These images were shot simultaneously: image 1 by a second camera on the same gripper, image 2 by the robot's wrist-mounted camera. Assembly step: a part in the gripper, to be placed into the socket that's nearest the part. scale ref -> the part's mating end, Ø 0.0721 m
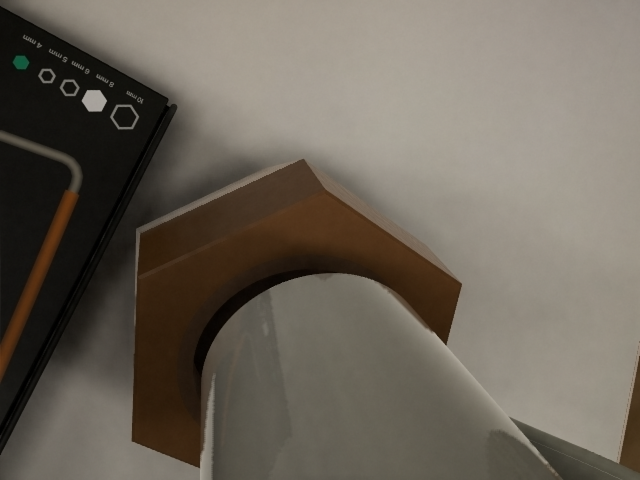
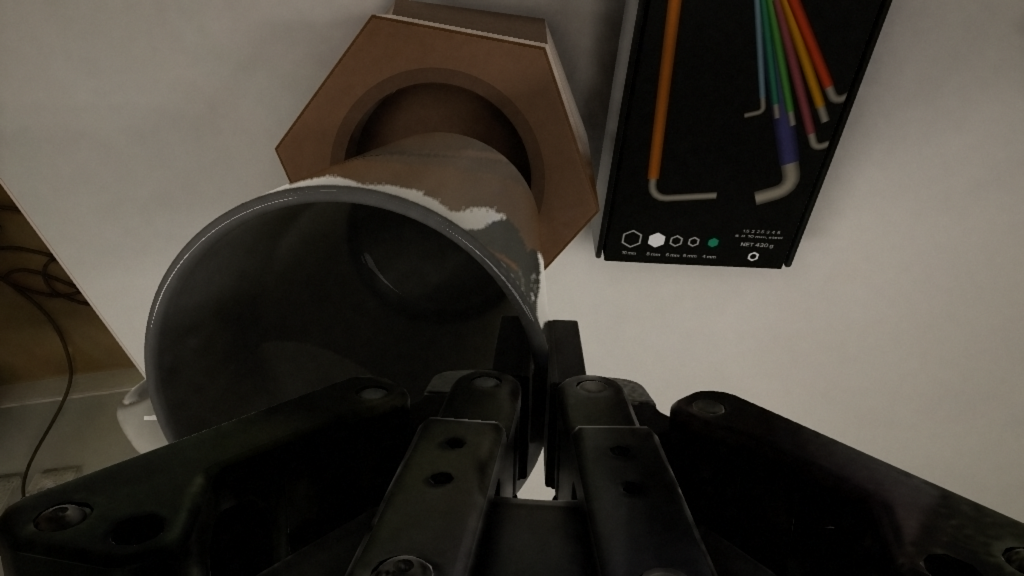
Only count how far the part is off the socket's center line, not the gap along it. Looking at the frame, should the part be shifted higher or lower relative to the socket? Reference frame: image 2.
Higher
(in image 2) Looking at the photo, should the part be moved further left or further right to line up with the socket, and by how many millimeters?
Further left, 6 mm
